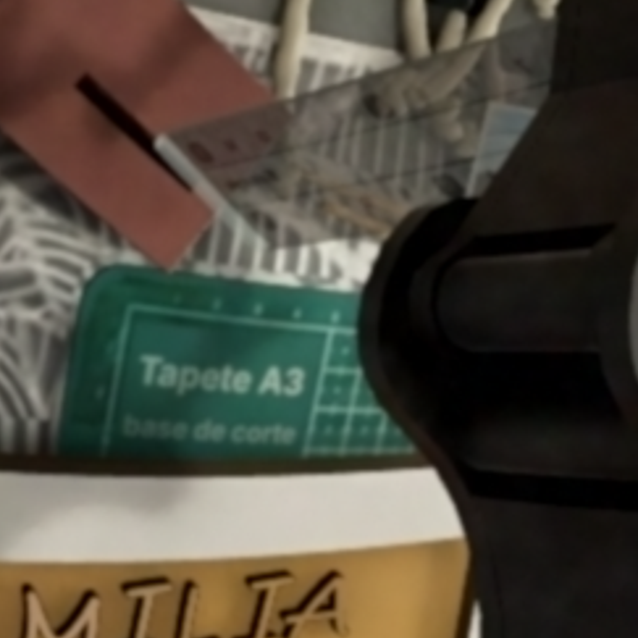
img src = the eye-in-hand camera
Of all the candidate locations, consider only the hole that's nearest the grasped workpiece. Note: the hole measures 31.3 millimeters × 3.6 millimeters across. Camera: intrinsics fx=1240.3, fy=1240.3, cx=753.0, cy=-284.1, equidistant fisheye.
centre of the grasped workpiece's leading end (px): [205, 195]
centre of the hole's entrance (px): [138, 134]
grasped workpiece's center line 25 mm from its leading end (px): [281, 180]
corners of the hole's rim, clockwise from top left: [86, 71], [201, 178], [189, 193], [73, 86]
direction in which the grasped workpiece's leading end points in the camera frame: [-0.82, 0.37, 0.43]
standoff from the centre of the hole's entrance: 3 mm
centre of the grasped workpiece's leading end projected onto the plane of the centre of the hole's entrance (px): [199, 191]
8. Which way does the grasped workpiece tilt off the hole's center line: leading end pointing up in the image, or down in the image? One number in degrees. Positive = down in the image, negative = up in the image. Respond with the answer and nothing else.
+21
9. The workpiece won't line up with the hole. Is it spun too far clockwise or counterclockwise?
It's spun 8° too far clockwise.
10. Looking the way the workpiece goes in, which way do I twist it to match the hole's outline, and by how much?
Counterclockwise, 8°
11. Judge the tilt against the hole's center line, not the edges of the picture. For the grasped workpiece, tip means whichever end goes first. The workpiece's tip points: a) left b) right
a
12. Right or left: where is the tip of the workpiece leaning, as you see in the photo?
left
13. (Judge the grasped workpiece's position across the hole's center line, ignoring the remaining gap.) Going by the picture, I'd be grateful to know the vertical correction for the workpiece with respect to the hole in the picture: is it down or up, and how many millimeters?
Up, 13 mm
